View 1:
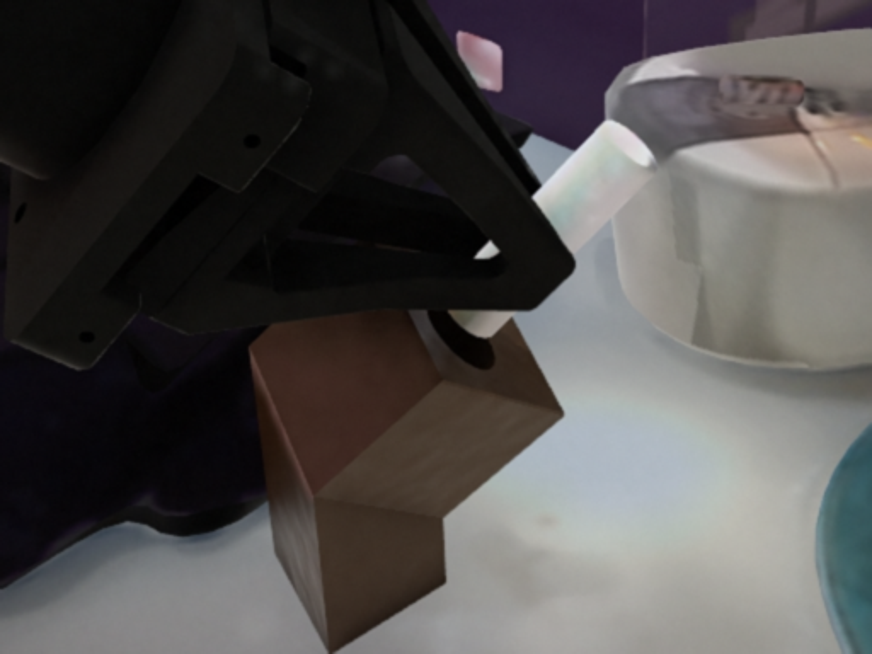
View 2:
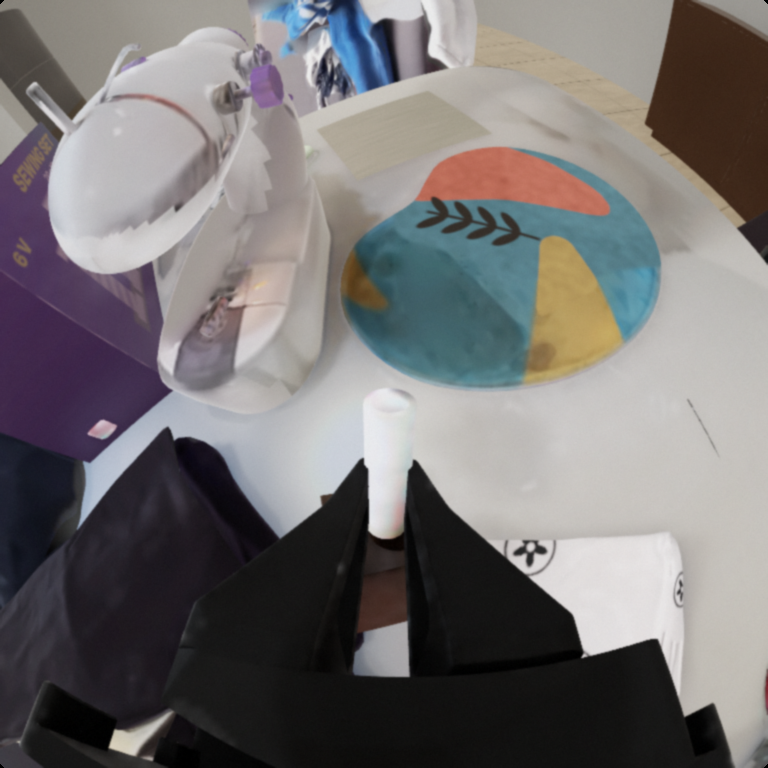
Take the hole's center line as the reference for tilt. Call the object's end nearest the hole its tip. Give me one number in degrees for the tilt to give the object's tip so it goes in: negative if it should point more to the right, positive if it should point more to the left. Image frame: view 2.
-2°
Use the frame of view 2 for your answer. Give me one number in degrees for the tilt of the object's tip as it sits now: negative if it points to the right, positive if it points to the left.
+2°
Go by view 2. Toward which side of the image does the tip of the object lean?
Left
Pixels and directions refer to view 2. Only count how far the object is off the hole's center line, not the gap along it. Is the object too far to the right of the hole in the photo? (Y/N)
N
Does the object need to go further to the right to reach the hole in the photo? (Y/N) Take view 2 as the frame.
Y
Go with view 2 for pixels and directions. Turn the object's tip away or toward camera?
toward
